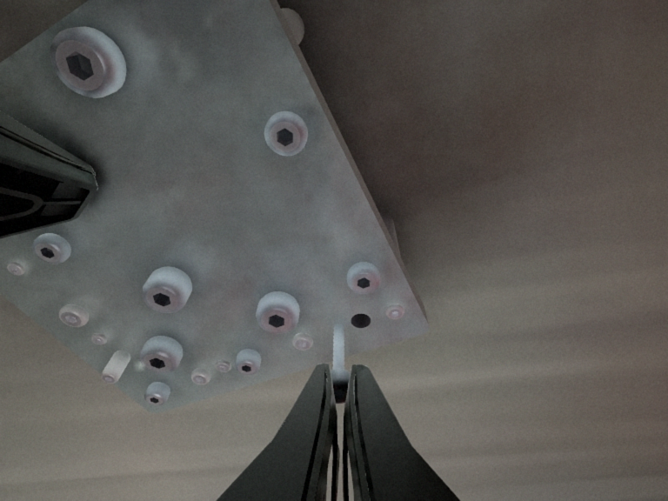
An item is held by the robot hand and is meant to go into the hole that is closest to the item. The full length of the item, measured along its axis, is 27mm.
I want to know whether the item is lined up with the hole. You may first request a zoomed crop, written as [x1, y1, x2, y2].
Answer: [290, 260, 430, 400]
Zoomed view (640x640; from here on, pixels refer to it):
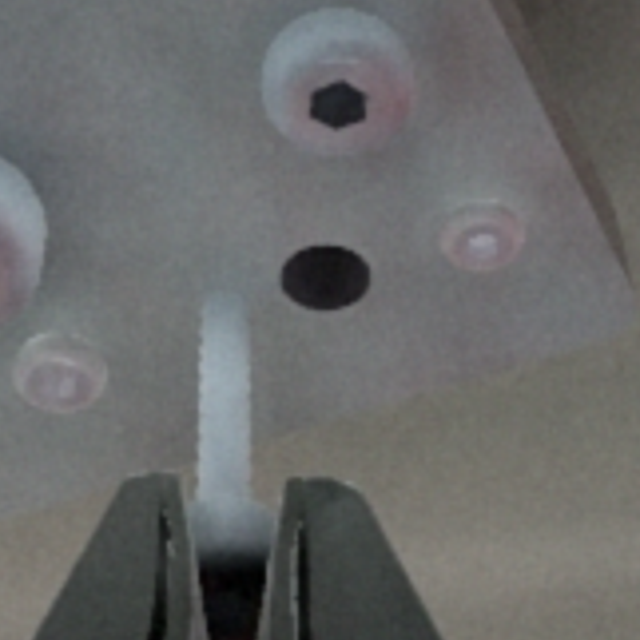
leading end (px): (225, 305)
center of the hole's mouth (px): (325, 278)
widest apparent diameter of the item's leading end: 48 px
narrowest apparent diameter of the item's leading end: 39 px
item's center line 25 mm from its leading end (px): (223, 579)
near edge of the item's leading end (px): (224, 285)
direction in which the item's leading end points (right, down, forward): [0.01, -0.43, 0.90]
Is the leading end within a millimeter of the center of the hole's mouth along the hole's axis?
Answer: yes
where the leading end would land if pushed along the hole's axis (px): (225, 301)
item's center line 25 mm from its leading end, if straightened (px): (217, 625)
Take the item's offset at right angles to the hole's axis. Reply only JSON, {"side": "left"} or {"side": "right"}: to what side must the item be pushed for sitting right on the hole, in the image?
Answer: {"side": "right"}
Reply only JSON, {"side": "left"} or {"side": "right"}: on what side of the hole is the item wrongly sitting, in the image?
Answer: {"side": "left"}
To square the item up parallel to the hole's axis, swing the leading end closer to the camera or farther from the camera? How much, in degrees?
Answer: closer, 9°
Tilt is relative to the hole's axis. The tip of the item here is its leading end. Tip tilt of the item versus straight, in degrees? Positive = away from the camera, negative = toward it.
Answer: +9°
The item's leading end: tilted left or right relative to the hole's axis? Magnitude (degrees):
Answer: left, 1°
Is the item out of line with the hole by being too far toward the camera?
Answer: No
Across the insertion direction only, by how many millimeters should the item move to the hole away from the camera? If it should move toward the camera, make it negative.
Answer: -2.2 mm
